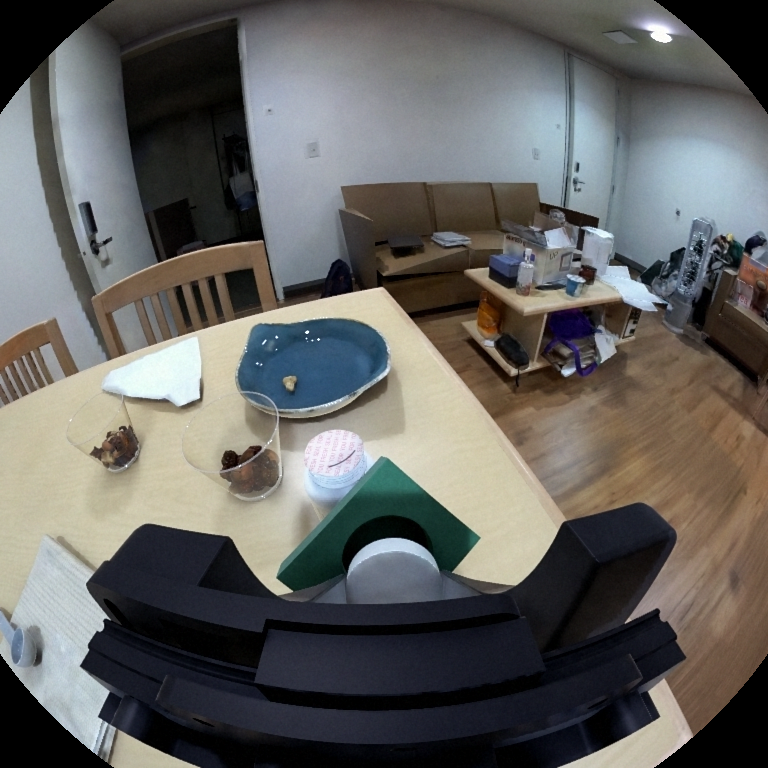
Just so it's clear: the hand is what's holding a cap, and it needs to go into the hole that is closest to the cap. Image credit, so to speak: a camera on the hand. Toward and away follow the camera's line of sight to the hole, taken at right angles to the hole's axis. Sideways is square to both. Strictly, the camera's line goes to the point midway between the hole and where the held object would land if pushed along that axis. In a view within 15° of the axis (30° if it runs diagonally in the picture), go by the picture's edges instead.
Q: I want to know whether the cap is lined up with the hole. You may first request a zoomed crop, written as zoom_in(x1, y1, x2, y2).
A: zoom_in(310, 490, 490, 670)
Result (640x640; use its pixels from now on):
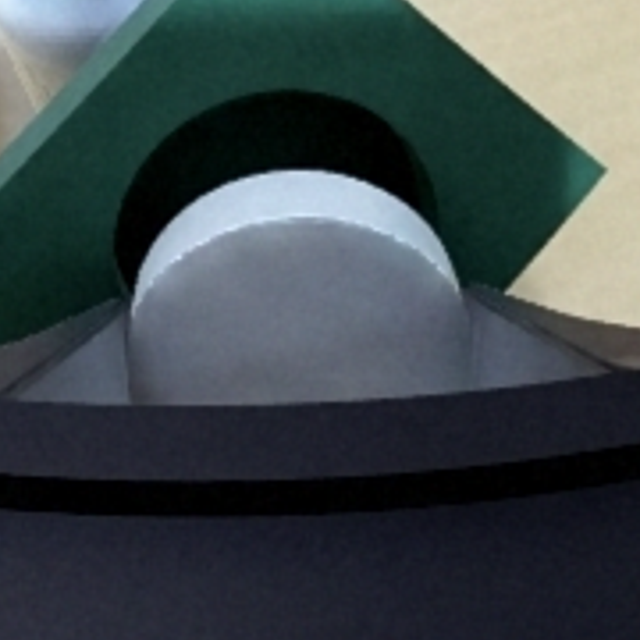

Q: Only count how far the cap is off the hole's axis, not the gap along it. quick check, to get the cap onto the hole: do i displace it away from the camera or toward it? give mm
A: toward the camera, 9 mm

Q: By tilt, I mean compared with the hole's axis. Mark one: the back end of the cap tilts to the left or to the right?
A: left

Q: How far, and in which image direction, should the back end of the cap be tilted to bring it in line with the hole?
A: 10° to the right

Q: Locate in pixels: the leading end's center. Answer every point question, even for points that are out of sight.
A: (296, 314)

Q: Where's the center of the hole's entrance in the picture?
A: (280, 244)

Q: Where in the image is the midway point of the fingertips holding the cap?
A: (290, 320)

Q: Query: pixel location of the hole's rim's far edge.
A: (346, 366)

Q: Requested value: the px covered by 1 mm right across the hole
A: 7.1

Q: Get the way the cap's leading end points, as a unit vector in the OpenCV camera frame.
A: [0.00, 0.14, 0.99]

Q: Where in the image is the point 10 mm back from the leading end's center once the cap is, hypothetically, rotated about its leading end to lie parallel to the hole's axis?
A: (311, 343)

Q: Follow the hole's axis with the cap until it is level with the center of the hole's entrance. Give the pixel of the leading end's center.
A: (289, 300)
